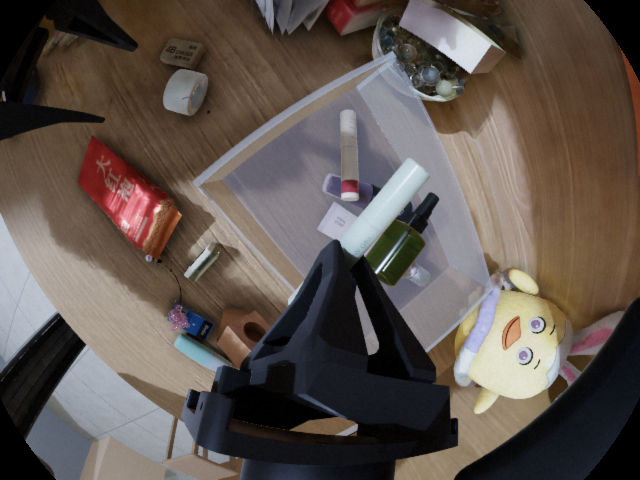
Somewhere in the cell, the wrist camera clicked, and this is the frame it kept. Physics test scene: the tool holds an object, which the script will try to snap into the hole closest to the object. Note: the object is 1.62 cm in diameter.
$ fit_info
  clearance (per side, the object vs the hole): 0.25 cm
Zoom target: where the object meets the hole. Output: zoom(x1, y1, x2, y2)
zoom(180, 280, 330, 430)
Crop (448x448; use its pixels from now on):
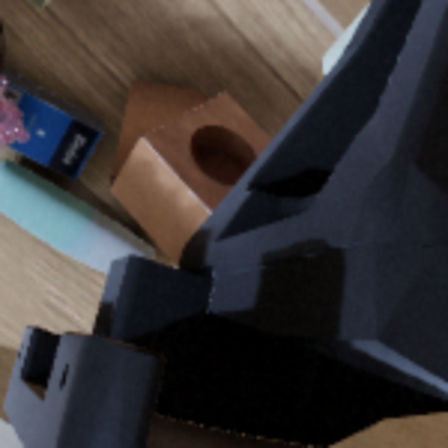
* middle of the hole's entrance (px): [224, 155]
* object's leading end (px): [353, 78]
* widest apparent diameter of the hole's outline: 75 px
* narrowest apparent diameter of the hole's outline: 52 px
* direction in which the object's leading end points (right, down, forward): [-0.56, 0.71, 0.42]
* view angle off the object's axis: 50 degrees
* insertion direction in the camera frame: [-0.56, 0.76, 0.33]
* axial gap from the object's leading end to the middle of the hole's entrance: 0.061 m
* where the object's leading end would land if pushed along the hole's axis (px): [236, 218]
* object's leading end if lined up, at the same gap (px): [331, 11]
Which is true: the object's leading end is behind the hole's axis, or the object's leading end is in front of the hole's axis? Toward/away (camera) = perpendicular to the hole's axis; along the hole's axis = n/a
in front
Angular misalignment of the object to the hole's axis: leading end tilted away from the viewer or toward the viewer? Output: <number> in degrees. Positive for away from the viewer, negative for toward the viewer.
5
